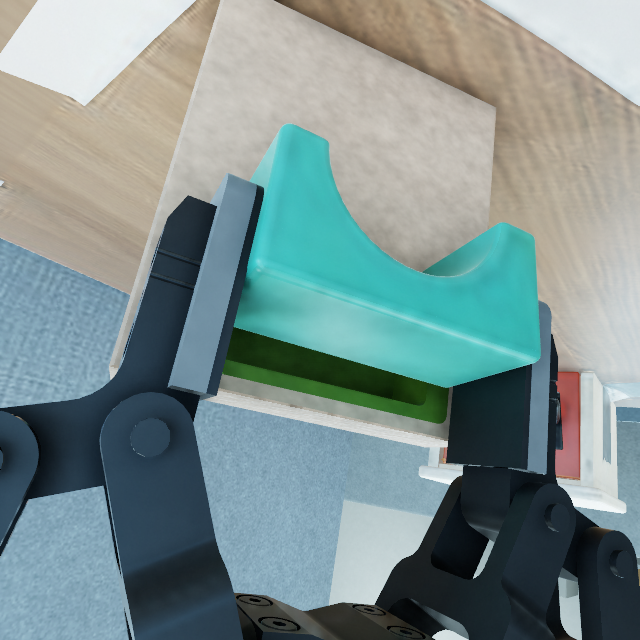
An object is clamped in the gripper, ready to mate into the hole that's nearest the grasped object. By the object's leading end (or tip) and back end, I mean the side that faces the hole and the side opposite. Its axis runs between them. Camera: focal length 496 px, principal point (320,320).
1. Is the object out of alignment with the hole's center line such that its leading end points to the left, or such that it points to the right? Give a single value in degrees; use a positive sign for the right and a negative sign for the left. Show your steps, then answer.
Leading end at (346,299)
20 mm back along its center line: (394,265)
If it were straight, that would be at (388,272)
The difference has a component of 7.2 px to the right
At about 4.5 px/mm, that's 7.2 / 4.5 = 1.6 mm
Its back end leans asin(1.6 / 20) = 5° that way, so its leading end points to the left
=> -5

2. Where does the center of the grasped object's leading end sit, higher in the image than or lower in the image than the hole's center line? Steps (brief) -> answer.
Leading end at (346,299), hole at (322,316)
Gap along the axis ≈ 5.8 mm
Pushed straight in, it lands at (336,306)
Its miss has a component of 11.9 px toward the top of the picture
Scale that way ≈ 3.99 px/mm
Offset = 11.9 / 3.99 = 3.0 mm
=> Higher

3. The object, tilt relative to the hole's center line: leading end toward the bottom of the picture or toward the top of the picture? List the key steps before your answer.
Leading end at (346,299)
20 mm back along its center line: (394,265)
If it were straight, that would be at (388,272)
The difference has a component of 7.7 px toward the top of the picture
At about 4.77 px/mm, that's 7.7 / 4.77 = 1.6 mm
Its back end leans asin(1.6 / 20) = 5° that way, so its leading end points toward the bottom of the picture
=> Down
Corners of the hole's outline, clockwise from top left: (211,218), (436,292), (425,407), (177,347)
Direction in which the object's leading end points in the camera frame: [-0.44, 0.30, 0.85]
